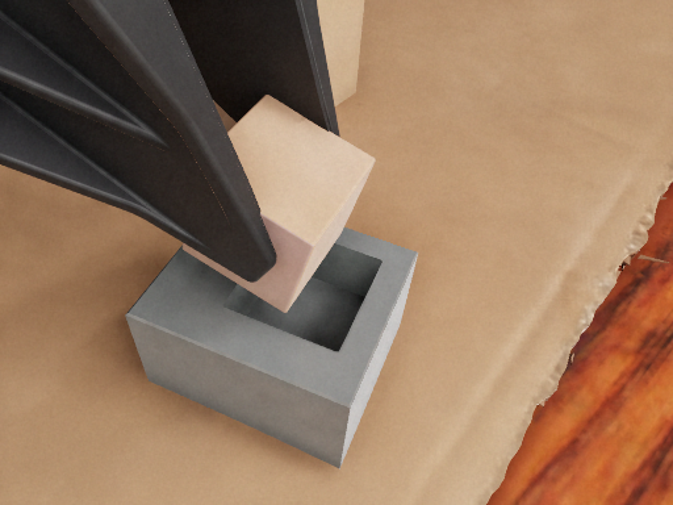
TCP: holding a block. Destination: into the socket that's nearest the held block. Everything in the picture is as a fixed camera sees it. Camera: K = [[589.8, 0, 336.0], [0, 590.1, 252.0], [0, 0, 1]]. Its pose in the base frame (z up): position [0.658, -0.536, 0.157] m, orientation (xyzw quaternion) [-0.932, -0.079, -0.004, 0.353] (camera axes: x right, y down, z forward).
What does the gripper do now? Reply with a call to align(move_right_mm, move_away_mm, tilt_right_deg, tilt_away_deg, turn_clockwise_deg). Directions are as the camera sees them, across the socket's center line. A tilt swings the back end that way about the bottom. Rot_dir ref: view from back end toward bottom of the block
align(9.9, -8.1, -11, 8, -4)
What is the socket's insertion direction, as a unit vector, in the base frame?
[0.00, 0.00, -1.00]
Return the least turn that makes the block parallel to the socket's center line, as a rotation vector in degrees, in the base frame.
[-6, -13, 0]
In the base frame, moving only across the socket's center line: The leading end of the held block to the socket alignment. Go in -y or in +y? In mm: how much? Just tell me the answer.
6 mm -y
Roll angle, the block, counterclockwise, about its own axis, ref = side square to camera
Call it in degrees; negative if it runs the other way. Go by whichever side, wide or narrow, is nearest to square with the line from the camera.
-18
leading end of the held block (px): (265,240)
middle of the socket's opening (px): (306,282)
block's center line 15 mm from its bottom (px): (276,204)
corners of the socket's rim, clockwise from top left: (278,223), (383,260), (338,352), (221,306)
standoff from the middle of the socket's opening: 6 mm
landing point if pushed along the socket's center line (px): (266,257)
